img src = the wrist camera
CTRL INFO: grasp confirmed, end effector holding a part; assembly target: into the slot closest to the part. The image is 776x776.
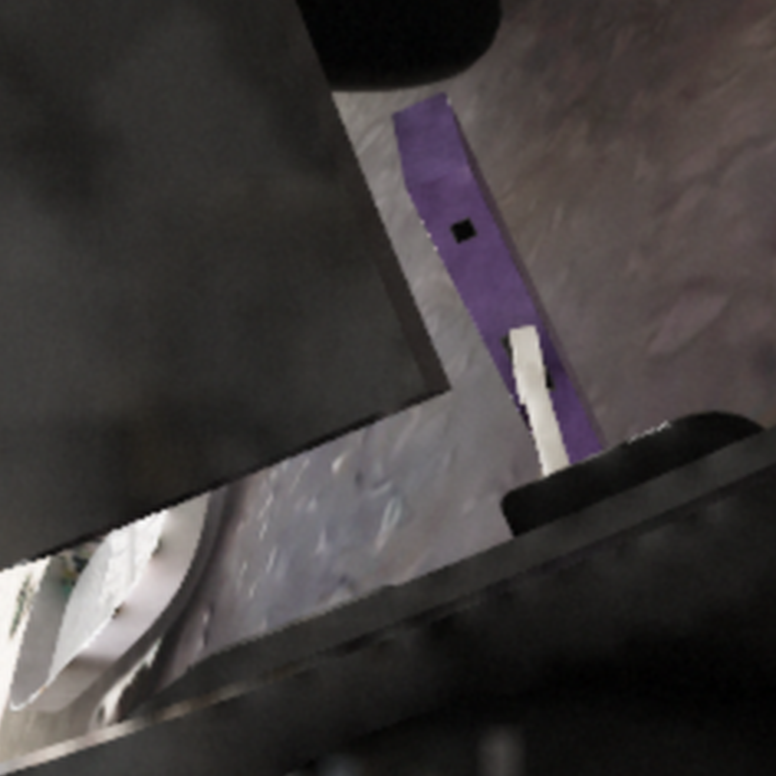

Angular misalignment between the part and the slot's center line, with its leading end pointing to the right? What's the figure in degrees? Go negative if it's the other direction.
1

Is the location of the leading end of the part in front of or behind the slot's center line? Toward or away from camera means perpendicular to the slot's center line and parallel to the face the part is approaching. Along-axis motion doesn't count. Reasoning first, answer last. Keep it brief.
Leading end at [523, 349], slot at [528, 363]
Gap along the axis ≈ 1.0 mm
Pushed straight in, it lands at [522, 346]
Its miss has a component of 18.1 px toward the viewer
Scale that way ≈ 3.98 px/mm
Offset = 18.1 / 3.98 = 4.5 mm
Answer: in front

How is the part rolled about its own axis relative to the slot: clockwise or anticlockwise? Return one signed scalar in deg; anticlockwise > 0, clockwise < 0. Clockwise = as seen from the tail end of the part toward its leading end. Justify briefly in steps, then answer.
Across its leading end, its midline runs from [511, 351] to [535, 347]
Matched to the slot, that would run from [512, 353] to [534, 344]
So it's rolled about 16° clockwise
Answer: -16

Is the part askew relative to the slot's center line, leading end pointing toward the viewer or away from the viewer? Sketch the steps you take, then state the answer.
Leading end at [523, 349]
30 mm back along its center line: [542, 418]
If it were straight, that would be at [551, 435]
The difference has a component of 17.8 px toward the viewer
At about 4.27 px/mm, that's 17.8 / 4.27 = 4.2 mm
Its tail end leans asin(4.2 / 30) = 8° that way, so its leading end points away from the viewer
Answer: away

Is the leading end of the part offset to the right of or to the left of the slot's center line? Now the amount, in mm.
left, 0.1 mm

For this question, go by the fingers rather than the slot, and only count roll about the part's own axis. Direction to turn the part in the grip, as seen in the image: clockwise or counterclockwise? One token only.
counterclockwise
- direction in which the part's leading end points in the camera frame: [-0.17, -0.33, 0.93]
